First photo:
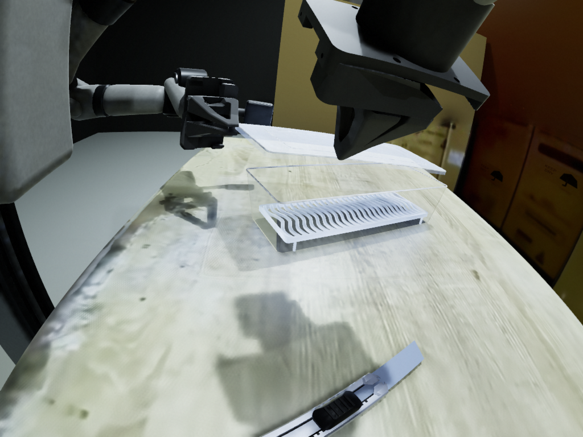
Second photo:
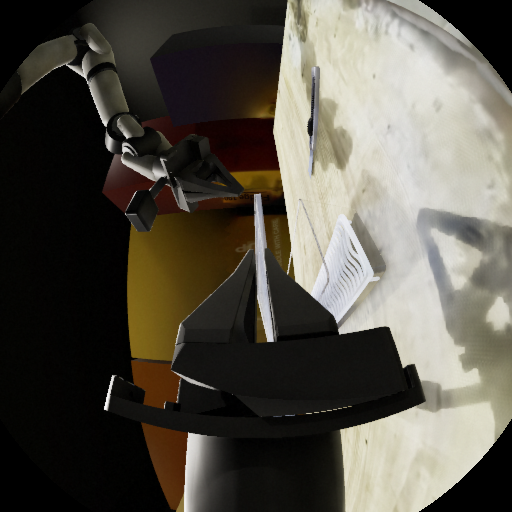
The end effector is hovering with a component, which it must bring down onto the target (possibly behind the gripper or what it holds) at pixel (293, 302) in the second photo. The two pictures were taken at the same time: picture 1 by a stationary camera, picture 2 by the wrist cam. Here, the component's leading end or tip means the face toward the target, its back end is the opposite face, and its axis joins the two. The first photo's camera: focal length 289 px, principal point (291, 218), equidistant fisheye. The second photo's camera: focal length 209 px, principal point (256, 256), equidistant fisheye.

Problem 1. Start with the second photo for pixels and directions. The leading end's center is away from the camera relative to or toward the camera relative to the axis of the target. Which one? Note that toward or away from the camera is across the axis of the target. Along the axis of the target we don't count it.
toward
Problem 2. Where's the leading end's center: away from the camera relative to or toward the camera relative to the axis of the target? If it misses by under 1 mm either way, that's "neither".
toward
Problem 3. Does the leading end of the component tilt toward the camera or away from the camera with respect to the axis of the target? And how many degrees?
toward, 6°
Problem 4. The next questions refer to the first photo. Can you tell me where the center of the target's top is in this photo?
(360, 176)
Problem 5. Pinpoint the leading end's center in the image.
(354, 150)
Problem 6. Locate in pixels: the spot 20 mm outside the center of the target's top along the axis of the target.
(362, 161)
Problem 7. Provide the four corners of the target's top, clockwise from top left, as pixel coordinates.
(244, 168), (401, 162), (449, 186), (278, 203)
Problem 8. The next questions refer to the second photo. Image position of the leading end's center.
(272, 308)
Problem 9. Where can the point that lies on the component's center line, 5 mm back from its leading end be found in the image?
(268, 308)
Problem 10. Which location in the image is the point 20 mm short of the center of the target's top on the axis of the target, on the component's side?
(279, 303)
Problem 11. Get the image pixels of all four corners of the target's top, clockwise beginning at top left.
(299, 195), (329, 278), (287, 358), (280, 310)
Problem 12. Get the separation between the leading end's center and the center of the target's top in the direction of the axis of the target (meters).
0.032 m
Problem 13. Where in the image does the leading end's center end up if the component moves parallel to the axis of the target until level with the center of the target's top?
(295, 305)
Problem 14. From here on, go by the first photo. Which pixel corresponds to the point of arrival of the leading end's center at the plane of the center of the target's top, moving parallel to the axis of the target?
(350, 174)
